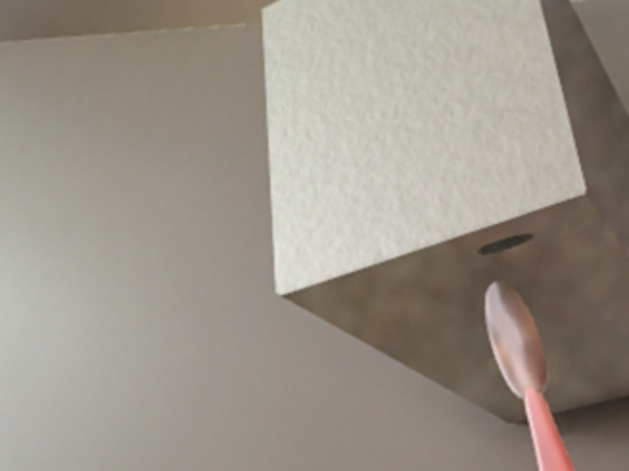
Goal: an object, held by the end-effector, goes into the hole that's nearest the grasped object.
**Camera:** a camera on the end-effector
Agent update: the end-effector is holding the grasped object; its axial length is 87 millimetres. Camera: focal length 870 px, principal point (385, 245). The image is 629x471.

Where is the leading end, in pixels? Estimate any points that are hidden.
(496, 284)
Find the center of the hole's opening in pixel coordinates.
(505, 244)
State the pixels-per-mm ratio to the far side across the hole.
3.4
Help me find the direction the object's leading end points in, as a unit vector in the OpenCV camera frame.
[-0.22, -0.85, 0.49]
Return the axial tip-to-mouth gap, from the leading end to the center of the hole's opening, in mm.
1.8 mm
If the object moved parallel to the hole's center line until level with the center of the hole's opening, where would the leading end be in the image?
(494, 273)
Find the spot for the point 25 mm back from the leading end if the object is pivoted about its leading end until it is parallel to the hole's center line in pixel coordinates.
(529, 467)
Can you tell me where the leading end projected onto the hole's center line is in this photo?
(507, 256)
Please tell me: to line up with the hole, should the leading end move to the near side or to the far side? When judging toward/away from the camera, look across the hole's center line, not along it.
Near side
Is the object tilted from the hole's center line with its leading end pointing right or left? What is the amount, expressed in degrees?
Left, 7°
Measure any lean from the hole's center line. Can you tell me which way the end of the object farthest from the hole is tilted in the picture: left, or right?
Right
